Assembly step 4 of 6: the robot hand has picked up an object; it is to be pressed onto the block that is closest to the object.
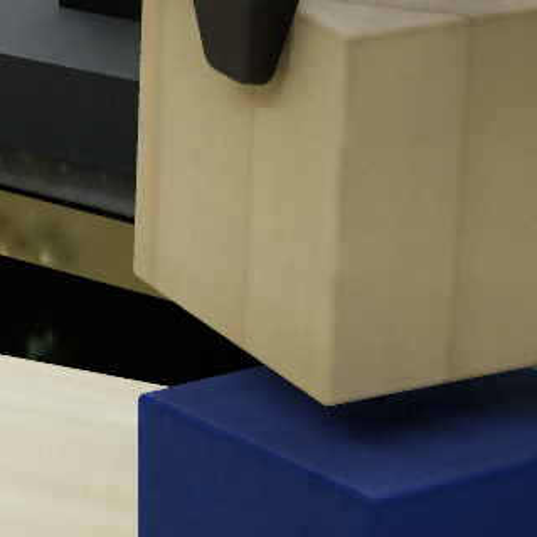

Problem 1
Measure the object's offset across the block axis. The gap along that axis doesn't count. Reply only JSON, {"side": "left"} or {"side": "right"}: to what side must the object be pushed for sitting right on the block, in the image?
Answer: {"side": "right"}
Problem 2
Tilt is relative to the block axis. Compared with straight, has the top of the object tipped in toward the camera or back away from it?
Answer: It has tipped 4 degrees in toward the camera.
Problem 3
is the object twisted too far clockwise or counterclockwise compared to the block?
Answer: clockwise
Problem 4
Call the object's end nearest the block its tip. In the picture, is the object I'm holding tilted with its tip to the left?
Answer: Yes
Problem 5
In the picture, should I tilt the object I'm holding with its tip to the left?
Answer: No
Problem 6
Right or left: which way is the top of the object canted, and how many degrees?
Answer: Right, 2 degrees
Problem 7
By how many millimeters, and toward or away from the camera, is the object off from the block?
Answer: 10.3 mm away from the camera.
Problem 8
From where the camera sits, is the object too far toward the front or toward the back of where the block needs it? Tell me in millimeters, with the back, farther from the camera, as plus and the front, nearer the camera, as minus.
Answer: +10.3 mm
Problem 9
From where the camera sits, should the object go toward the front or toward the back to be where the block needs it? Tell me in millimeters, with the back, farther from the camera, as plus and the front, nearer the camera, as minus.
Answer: -10.3 mm
